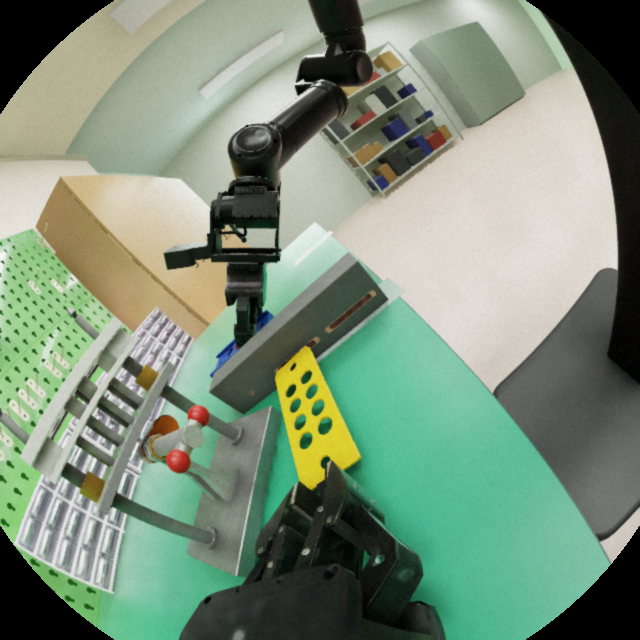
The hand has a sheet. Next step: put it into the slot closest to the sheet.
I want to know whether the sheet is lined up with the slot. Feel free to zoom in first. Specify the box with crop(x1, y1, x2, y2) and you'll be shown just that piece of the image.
crop(210, 300, 390, 480)
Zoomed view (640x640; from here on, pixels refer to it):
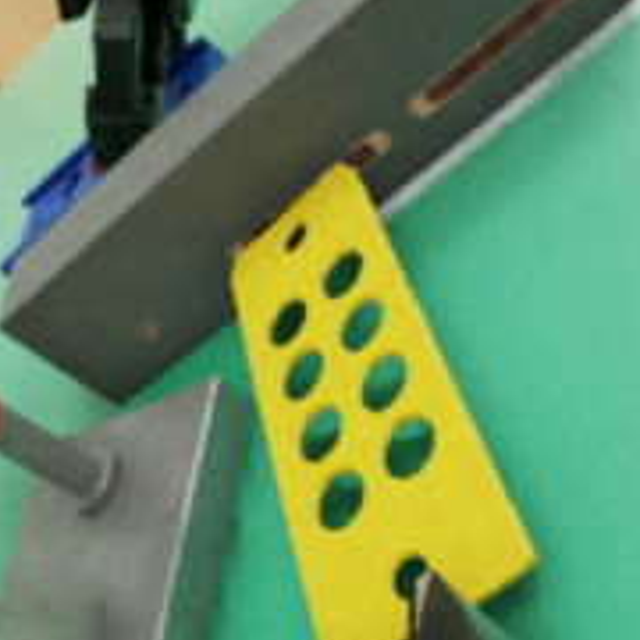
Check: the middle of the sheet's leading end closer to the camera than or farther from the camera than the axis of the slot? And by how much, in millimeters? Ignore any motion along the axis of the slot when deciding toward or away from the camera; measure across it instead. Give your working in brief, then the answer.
Leading end at (288, 213), slot at (307, 200)
Gap along the axis ≈ 9.6 mm
Pushed straight in, it lands at (286, 195)
Its miss has a component of 6.7 px closer to the camera
Scale that way ≈ 2.56 px/mm
Offset = 6.7 / 2.56 = 2.6 mm
Answer: 2.6 mm closer
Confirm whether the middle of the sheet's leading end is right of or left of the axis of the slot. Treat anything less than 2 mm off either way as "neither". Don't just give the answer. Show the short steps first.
Leading end at (288, 213), slot at (307, 200)
Gap along the axis ≈ 9.6 mm
Pushed straight in, it lands at (286, 195)
Its miss has a component of 20.5 px left
Scale that way ≈ 3.14 px/mm
Offset = 20.5 / 3.14 = 6.5 mm
Answer: left
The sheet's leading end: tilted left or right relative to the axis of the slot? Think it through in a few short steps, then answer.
Leading end at (288, 213)
50 mm back along its center line: (321, 318)
If it were straight, that would be at (297, 323)
The difference has a component of 24.3 px right
At about 3.77 px/mm, that's 24.3 / 3.77 = 6.4 mm
Its rear end leans asin(6.4 / 50) = 7° that way, so its leading end points left
Answer: left
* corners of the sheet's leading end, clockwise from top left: (233, 258), (338, 160), (344, 165), (240, 263)
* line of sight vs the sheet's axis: 36 degrees
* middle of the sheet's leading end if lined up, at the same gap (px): (309, 217)
